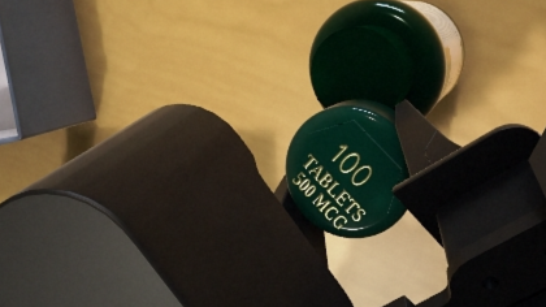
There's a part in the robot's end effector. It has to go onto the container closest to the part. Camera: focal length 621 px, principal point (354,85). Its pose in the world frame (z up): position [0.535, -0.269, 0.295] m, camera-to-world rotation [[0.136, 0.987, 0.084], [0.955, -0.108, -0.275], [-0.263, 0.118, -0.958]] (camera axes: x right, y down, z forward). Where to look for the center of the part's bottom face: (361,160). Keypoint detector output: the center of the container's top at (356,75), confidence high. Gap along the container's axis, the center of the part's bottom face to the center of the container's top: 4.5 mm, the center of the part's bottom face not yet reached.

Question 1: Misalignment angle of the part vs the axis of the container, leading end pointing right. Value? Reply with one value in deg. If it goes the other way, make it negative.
-1.1
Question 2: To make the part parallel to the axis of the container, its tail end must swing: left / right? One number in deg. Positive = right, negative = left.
-1.1
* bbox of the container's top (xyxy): [311, 26, 403, 122]
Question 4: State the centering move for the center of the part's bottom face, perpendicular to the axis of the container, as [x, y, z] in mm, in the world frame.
[-26.9, 0.7, 0.0]
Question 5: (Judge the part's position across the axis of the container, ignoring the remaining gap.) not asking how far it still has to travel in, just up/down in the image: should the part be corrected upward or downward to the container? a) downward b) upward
b
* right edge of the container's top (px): (404,76)
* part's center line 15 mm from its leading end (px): (350,172)
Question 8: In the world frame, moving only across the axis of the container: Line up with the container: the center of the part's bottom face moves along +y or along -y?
+y
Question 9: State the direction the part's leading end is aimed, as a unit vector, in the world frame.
[0.00, -0.02, -1.00]
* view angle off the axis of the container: 16.2°
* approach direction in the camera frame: [0.26, -0.12, 0.96]
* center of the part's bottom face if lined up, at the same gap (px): (352,76)
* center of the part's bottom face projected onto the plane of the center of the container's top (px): (365,157)
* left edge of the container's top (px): (310,73)
